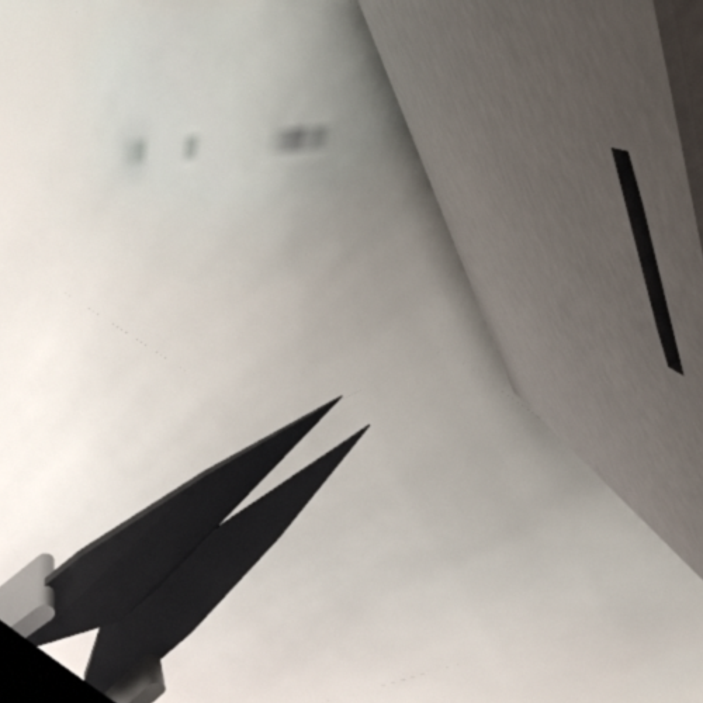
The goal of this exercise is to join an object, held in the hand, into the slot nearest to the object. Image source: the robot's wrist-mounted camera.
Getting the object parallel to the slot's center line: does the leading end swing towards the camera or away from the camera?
Away
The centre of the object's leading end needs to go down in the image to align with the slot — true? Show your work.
Leading end at [356, 410], slot at [650, 270]
Gap along the axis ≈ 19.3 mm
Pushed straight in, it lands at [635, 241]
Its miss has a component of 32.2 px up in the image
Scale that way ≈ 13.82 px/mm
Offset = 32.2 / 13.82 = 2.3 mm
Final answer: Yes
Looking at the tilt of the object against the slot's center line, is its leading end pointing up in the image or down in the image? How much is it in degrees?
Up, 10°
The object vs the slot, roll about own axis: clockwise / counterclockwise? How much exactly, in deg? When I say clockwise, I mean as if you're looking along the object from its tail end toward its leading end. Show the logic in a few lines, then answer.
Across its leading end, its midline runs from [339, 392] to [372, 427]
Matched to the slot, that would run from [338, 391] to [373, 429]
So it's rolled about 5° clockwise
Final answer: Clockwise, 5°
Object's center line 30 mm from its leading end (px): [111, 613]
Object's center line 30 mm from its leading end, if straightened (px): [81, 576]
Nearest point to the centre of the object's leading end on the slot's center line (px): [369, 433]
